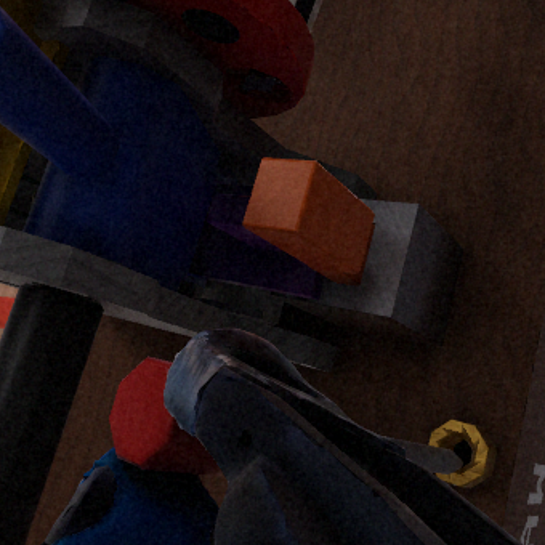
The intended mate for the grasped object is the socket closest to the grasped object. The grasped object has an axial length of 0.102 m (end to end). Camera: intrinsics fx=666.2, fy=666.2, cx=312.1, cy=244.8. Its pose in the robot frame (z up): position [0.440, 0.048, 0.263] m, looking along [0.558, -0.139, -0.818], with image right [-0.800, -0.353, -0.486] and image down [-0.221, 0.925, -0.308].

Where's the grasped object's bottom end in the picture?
(459, 463)
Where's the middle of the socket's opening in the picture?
(456, 452)
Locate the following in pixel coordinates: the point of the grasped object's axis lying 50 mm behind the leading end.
(347, 444)
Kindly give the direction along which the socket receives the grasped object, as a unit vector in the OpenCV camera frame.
[0.49, 0.31, 0.82]
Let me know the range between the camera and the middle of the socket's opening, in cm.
18.6 cm
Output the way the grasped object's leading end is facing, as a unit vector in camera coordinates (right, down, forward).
[0.61, 0.31, 0.73]
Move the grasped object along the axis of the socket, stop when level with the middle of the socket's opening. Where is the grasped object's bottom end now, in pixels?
(462, 464)
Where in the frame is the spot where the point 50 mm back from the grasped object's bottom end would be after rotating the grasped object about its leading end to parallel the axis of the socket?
(380, 453)
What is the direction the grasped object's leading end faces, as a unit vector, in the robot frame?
[-0.15, -0.03, -0.99]
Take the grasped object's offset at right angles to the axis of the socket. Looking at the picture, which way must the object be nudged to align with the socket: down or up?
Up
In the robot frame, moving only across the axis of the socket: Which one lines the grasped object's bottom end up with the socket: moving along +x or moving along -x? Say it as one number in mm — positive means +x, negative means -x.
2
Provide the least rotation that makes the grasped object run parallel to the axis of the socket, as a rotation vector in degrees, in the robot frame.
[1, -9, 0]
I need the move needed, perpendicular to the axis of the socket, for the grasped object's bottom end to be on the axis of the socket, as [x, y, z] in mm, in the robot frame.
[2.4, -2.1, 0.0]
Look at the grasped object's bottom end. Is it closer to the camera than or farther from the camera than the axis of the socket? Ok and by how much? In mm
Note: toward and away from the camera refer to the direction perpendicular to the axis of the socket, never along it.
Closer, 2 mm
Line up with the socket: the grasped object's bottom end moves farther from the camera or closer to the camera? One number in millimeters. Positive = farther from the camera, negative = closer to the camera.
2
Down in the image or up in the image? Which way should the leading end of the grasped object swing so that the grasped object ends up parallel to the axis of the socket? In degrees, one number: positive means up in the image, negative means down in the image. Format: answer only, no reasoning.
1
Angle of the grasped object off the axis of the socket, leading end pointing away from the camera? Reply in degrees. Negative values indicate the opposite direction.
-9
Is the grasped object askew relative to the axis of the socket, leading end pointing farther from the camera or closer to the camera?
Closer
